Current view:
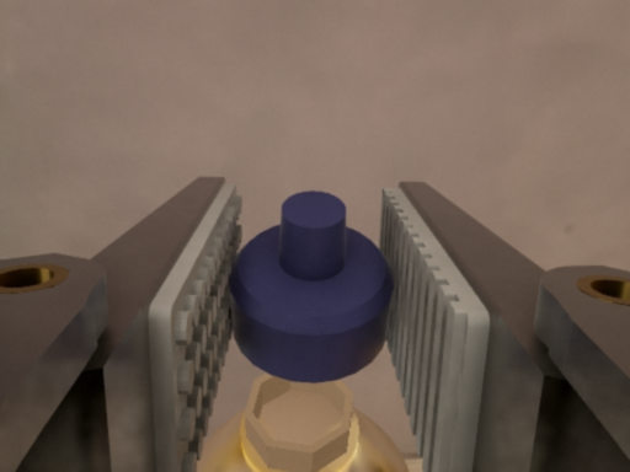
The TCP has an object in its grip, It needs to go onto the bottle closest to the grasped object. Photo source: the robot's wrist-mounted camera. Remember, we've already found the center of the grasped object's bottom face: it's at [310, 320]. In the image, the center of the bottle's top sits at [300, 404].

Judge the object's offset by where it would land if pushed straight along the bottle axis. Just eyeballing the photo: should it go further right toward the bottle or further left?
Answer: It should go further left.

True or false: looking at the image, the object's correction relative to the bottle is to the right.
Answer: False

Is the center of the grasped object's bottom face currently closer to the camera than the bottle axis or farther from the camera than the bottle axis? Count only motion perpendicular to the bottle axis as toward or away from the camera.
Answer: farther

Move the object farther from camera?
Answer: No

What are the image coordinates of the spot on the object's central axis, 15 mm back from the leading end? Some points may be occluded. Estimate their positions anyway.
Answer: [312, 248]

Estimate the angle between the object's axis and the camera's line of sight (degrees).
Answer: 44

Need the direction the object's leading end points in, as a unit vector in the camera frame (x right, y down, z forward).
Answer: [-0.03, 0.79, 0.61]

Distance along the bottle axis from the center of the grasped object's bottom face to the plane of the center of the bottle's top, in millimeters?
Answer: 20 mm

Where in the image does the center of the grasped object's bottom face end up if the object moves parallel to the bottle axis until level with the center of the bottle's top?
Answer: [309, 396]
